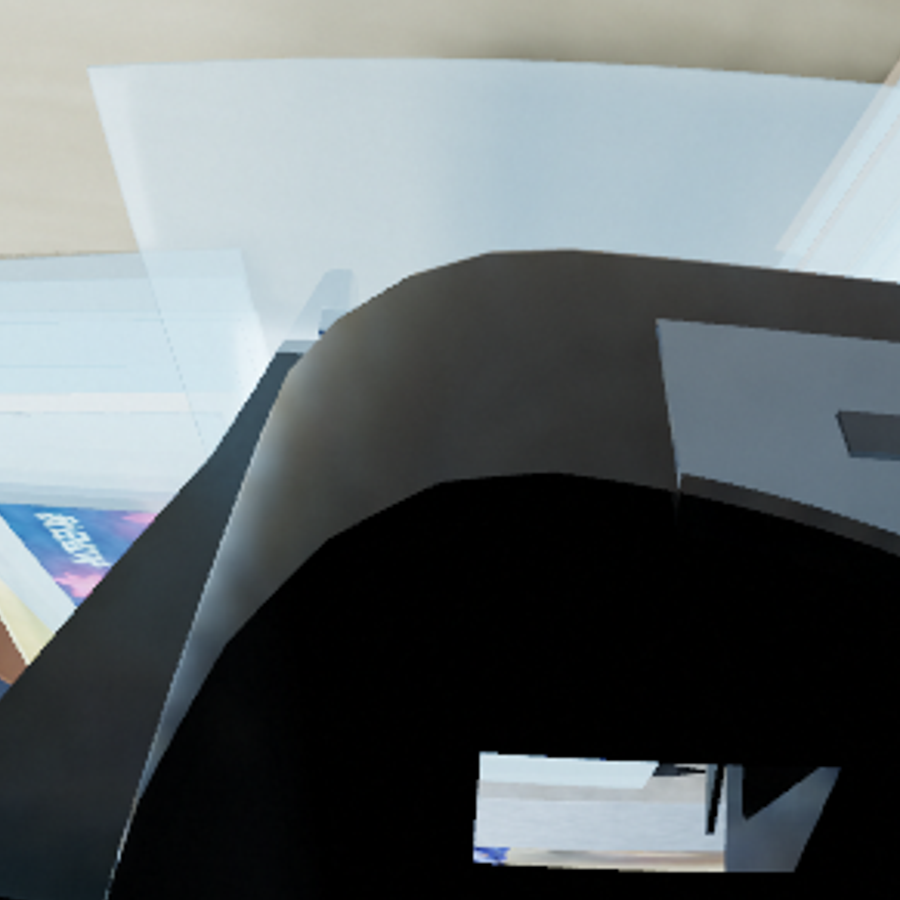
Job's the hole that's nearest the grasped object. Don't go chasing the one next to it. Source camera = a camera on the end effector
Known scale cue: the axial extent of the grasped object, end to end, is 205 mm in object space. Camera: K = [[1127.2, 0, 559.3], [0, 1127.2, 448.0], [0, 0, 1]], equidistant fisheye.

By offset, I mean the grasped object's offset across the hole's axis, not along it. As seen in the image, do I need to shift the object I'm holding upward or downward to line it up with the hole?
upward
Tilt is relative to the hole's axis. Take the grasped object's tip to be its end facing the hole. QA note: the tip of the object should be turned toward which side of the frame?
Right
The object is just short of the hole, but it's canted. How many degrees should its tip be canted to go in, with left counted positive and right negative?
-4°
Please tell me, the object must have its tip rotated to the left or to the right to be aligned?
To the right.
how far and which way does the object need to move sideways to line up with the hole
19.4 mm right
